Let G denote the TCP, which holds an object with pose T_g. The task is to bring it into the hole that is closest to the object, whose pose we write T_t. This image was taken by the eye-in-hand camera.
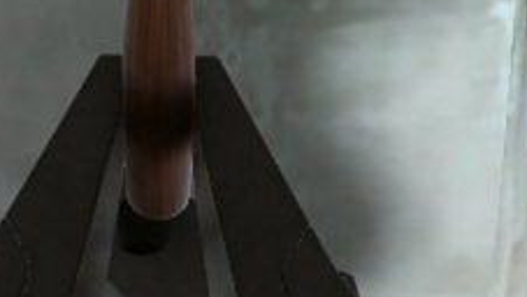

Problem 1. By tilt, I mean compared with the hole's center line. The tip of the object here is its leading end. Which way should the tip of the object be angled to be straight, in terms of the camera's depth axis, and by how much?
Toward the camera, 7°
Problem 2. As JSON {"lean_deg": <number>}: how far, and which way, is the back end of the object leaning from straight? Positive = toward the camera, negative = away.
{"lean_deg": 7}
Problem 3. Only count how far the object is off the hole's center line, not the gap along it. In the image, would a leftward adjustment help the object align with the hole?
Yes
